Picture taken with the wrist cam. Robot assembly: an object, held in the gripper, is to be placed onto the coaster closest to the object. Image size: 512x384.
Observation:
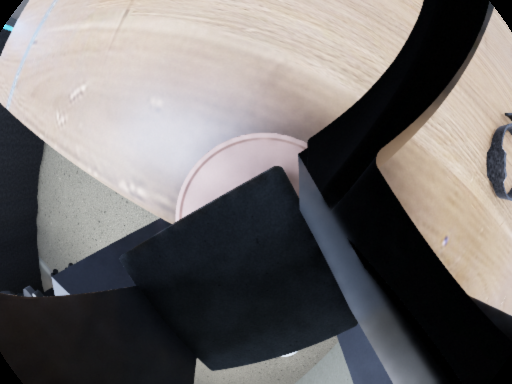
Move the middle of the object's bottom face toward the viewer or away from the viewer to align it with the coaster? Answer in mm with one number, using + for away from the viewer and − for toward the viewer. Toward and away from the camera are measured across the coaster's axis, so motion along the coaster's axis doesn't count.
-4.7
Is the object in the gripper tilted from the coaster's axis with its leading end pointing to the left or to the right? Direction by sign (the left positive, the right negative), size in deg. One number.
-0.9
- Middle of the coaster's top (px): [263, 228]
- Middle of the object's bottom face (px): [252, 239]
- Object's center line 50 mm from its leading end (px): [236, 300]
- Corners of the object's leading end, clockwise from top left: [182, 217], [275, 165], [323, 256], [234, 297]
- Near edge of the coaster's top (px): [276, 139]
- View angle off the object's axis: 20.8°
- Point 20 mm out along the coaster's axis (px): [262, 242]
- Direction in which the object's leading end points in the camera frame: [0.07, -0.12, 0.99]
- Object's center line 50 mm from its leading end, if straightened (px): [239, 301]
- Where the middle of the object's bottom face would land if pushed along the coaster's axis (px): [253, 236]
